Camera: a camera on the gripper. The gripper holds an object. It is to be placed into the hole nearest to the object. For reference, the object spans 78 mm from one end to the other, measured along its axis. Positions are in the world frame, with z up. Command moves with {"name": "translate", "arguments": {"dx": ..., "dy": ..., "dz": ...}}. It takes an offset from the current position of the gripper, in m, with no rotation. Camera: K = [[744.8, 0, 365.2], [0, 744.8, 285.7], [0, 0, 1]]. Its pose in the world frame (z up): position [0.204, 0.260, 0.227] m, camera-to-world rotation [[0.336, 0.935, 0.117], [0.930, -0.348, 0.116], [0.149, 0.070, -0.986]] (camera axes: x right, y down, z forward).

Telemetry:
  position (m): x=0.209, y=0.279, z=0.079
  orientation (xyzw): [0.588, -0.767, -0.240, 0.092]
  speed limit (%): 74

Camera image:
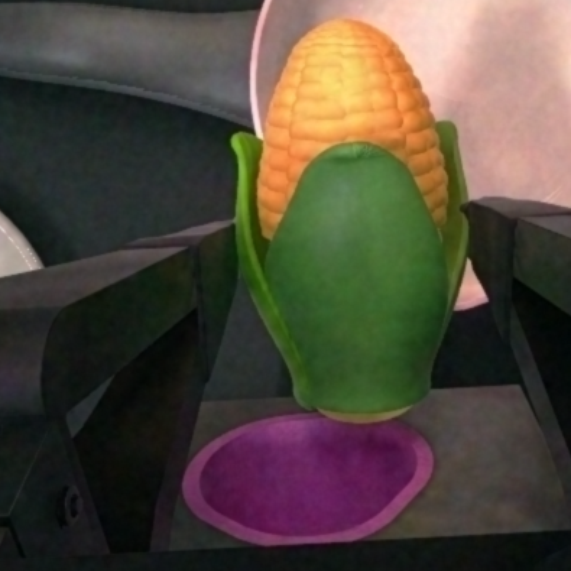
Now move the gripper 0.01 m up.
{"name": "translate", "arguments": {"dx": 0.000, "dy": 0.000, "dz": 0.010}}
